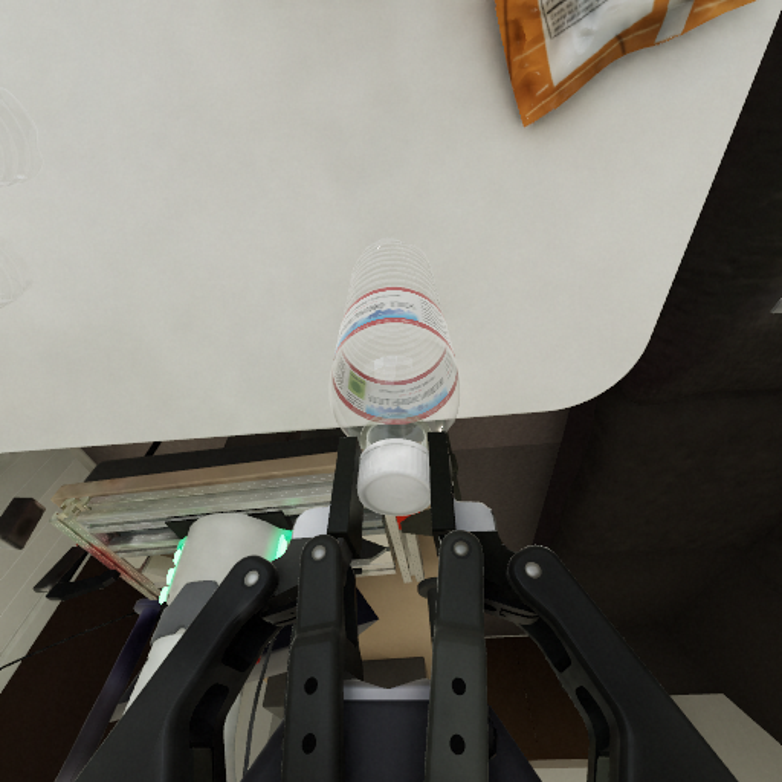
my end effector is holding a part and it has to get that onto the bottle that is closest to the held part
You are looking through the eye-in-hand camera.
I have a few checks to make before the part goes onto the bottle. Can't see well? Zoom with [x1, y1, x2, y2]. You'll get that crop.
[320, 350, 480, 510]
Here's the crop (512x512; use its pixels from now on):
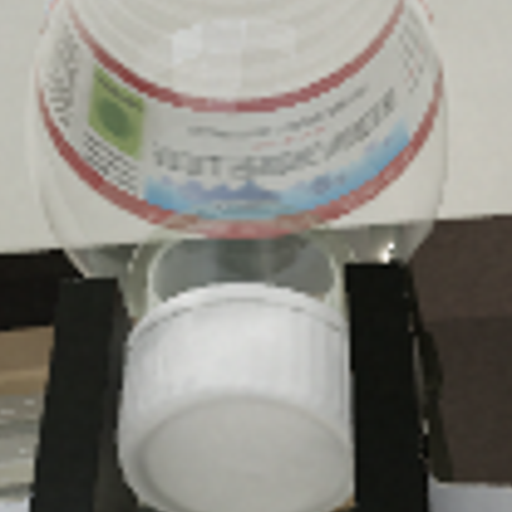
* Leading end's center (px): x=244, y=363
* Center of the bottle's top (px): x=243, y=291
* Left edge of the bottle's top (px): x=126, y=294
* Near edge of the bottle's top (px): x=241, y=206
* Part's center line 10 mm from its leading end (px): x=241, y=432
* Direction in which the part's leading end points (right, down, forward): [0.04, -0.63, 0.77]
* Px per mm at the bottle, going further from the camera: 5.4
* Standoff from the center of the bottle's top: 11.3 mm
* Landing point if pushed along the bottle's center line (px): x=242, y=294
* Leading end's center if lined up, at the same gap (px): x=244, y=360
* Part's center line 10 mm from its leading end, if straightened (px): x=245, y=431

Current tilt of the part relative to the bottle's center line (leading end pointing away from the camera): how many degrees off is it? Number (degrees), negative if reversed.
0

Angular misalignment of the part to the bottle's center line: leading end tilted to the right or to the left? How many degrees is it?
Right, 3°
